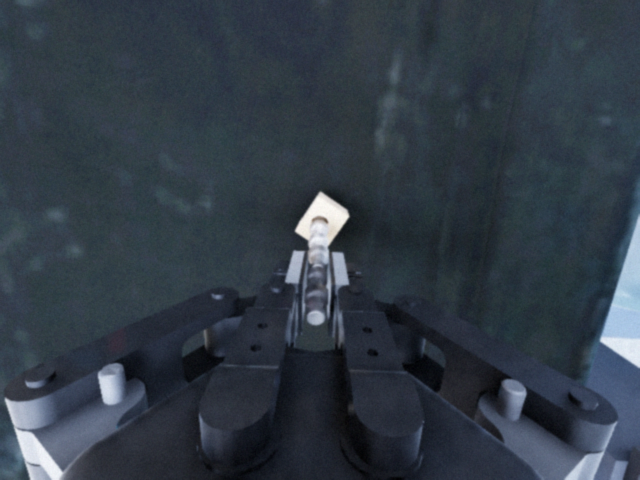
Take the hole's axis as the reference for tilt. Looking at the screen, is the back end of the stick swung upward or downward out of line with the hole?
downward
